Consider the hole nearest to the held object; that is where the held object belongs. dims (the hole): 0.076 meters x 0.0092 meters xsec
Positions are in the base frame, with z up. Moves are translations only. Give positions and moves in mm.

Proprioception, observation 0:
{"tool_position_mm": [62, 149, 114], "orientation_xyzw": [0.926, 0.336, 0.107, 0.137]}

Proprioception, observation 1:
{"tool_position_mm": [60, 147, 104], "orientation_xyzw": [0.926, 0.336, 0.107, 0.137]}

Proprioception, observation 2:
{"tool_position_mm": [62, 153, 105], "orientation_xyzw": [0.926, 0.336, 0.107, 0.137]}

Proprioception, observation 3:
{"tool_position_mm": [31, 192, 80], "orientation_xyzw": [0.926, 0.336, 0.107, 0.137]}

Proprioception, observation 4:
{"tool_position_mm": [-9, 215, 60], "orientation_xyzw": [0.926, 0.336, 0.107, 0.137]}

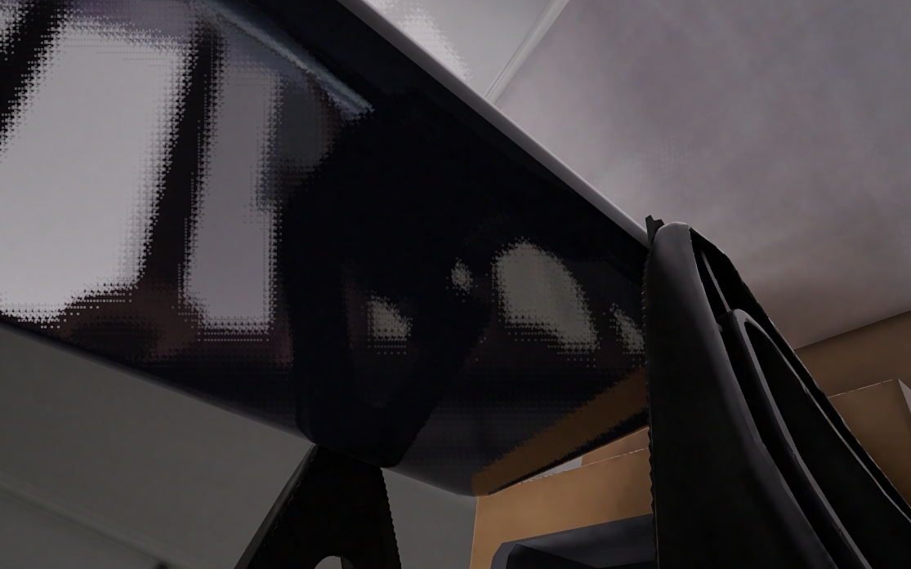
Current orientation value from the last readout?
[0.926, 0.336, 0.107, 0.137]

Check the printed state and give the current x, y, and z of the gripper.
[-9, 215, 60]
